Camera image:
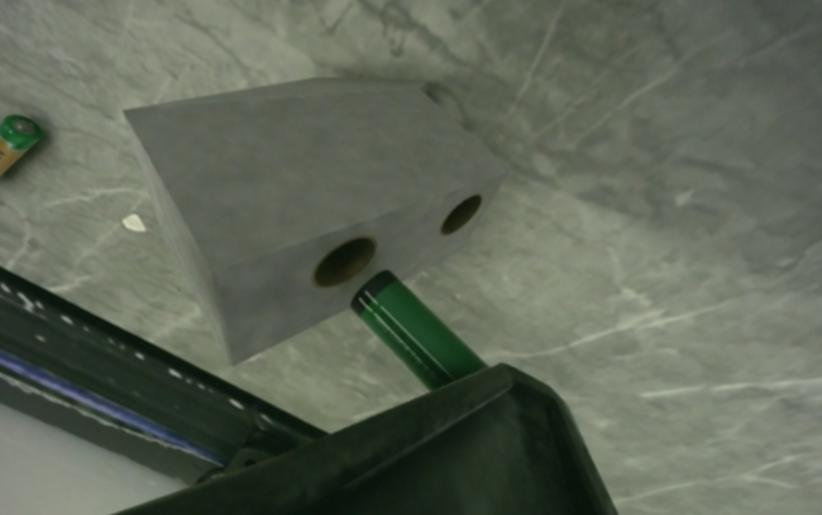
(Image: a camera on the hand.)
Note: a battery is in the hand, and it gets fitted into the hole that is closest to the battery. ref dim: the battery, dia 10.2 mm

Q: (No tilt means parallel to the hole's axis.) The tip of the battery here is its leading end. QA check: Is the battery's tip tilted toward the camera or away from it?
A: The tip is tilted 6° toward the camera.

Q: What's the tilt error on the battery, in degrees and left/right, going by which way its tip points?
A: 8° left

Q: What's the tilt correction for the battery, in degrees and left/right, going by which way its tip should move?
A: 8° right

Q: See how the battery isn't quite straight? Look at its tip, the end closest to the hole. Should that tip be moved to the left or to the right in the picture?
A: Right

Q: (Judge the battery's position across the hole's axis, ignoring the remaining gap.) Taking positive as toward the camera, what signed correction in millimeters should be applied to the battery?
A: +7.2 mm

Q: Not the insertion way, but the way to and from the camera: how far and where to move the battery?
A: 7.2 mm closer to the camera
